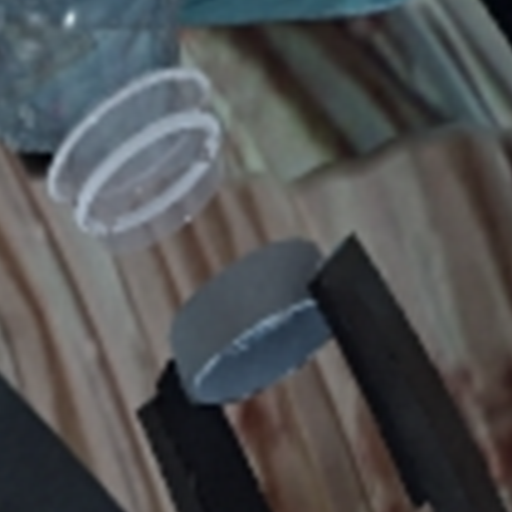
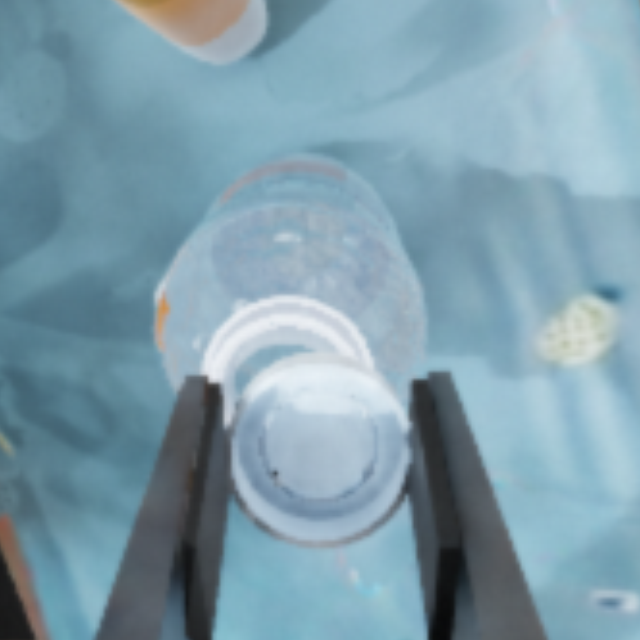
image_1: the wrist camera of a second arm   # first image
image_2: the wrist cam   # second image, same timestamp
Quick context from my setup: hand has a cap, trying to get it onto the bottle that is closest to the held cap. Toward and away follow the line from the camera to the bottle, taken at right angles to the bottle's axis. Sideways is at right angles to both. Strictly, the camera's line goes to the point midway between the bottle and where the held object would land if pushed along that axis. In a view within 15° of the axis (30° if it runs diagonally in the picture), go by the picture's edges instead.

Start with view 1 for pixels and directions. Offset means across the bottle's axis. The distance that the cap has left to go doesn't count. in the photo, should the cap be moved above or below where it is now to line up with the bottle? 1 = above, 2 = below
2

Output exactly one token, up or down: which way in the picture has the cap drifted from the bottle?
up

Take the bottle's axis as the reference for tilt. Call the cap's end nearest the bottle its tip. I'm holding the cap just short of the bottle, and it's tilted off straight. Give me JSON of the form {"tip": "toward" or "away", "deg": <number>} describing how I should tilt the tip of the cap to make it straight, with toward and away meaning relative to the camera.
{"tip": "toward", "deg": 5}

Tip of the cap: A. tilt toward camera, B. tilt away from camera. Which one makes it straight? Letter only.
A
